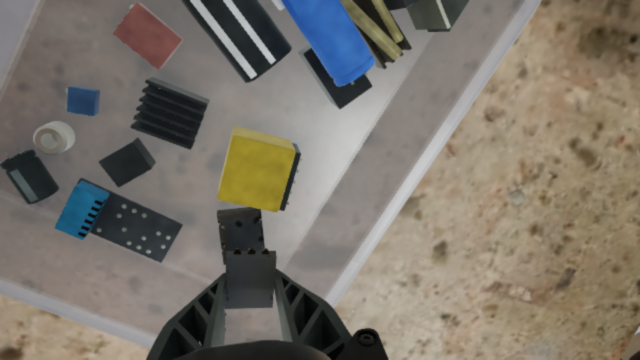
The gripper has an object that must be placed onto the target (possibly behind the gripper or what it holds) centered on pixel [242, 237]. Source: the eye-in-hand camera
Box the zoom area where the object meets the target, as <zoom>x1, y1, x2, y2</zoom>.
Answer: <zoom>160, 170, 330, 340</zoom>
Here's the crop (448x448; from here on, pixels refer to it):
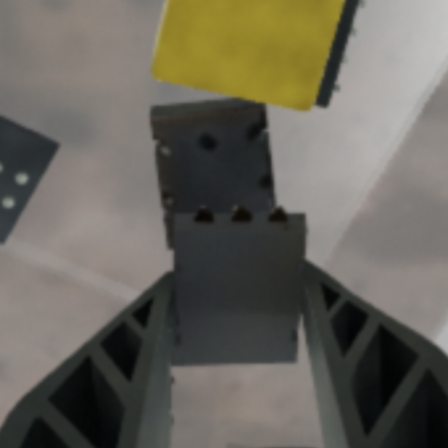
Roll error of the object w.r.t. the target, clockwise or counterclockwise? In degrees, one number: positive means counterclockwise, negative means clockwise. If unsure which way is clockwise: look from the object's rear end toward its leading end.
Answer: -8
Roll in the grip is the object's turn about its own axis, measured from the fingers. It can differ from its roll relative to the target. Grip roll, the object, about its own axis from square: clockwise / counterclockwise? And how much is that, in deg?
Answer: 6° clockwise
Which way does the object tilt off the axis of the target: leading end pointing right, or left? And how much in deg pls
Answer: 1° left
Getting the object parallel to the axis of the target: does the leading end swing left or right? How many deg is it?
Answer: 1° right
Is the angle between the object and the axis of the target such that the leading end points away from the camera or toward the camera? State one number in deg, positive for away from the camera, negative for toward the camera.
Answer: -7
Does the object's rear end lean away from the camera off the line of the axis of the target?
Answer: yes
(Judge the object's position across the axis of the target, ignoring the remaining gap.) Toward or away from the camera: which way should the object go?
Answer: Toward the camera
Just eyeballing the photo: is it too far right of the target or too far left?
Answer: It's too far right.
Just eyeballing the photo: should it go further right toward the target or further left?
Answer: It should go further left.
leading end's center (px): x=237, y=280
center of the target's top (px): x=216, y=178
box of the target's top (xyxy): [148, 103, 280, 251]
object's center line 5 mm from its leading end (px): x=238, y=300
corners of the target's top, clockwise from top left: x=148, y=116, x=266, y=103, x=280, y=238, x=166, y=251
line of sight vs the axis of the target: 26°
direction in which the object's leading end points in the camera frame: [-0.16, -0.43, 0.89]
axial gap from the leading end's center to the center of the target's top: 23 mm
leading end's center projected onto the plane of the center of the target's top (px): x=236, y=213
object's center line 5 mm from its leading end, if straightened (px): x=237, y=297
